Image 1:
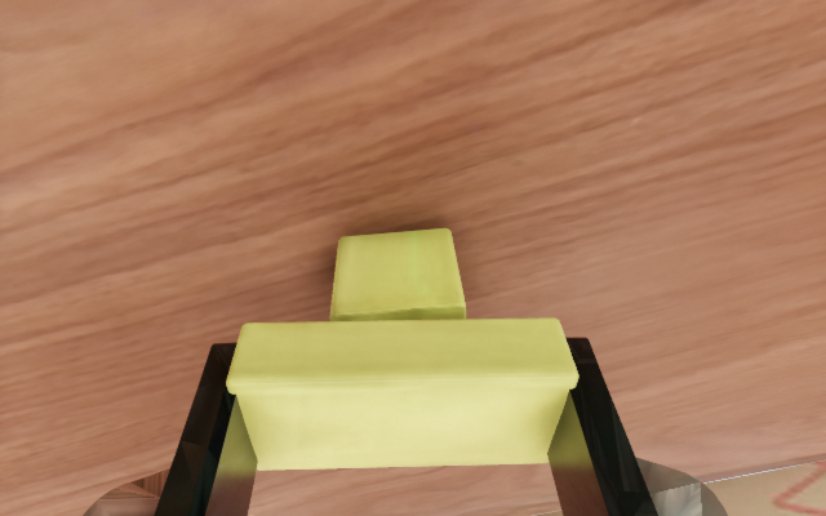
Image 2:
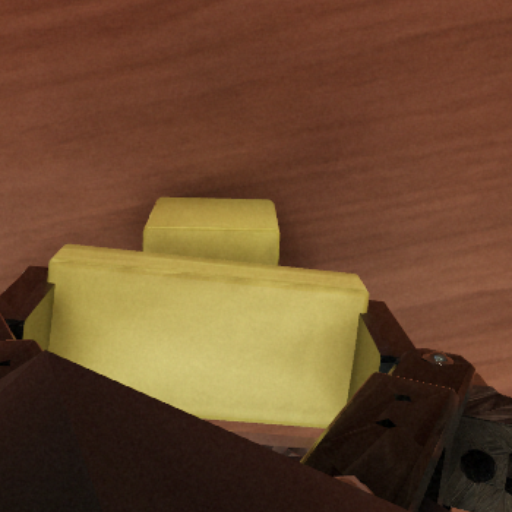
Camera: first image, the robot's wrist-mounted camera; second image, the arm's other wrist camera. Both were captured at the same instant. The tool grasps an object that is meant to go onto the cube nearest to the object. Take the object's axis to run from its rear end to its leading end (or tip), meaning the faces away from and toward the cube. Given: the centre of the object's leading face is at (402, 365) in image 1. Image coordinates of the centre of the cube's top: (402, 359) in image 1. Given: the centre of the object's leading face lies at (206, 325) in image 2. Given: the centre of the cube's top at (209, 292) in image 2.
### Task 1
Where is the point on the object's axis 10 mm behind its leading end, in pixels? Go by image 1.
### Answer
(402, 407)
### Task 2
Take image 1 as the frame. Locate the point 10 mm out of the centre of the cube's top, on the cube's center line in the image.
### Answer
(403, 394)
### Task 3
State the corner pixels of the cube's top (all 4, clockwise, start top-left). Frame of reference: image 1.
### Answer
(325, 316), (467, 303), (469, 396), (346, 406)
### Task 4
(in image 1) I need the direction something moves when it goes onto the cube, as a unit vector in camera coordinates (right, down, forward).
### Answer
[-0.04, -0.59, 0.81]
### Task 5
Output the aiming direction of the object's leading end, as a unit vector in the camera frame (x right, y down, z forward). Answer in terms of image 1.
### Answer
[-0.03, -0.64, 0.77]
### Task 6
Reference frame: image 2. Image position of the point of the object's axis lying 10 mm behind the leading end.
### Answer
(205, 341)
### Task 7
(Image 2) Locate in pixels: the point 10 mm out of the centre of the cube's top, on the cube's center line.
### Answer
(207, 308)
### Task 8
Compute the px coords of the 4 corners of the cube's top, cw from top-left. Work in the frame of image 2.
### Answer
(138, 224), (280, 227), (275, 357), (139, 356)
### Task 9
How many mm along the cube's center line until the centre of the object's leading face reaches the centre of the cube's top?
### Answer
7 mm
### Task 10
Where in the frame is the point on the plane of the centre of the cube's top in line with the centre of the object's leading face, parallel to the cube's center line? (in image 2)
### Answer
(207, 314)
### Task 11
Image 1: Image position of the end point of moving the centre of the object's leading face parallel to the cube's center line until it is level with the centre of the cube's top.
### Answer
(401, 343)
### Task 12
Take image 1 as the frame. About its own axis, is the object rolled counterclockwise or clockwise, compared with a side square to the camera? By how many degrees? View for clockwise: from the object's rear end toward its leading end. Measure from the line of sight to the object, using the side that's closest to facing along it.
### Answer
clockwise, 1.0°
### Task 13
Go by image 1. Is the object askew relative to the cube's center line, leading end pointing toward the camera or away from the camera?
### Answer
toward
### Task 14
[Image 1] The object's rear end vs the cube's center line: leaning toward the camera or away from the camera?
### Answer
away
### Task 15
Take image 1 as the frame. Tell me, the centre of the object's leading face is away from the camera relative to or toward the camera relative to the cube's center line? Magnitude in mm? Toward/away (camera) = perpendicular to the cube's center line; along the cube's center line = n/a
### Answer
toward, 5 mm
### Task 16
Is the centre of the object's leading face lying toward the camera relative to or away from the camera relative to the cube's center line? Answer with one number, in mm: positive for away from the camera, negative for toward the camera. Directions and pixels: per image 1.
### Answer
-5
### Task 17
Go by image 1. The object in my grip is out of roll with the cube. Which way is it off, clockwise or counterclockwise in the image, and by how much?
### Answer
Clockwise, by 5.3°.
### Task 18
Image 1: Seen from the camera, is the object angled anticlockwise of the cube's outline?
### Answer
No
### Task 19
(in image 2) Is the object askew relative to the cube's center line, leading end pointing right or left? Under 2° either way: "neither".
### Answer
neither
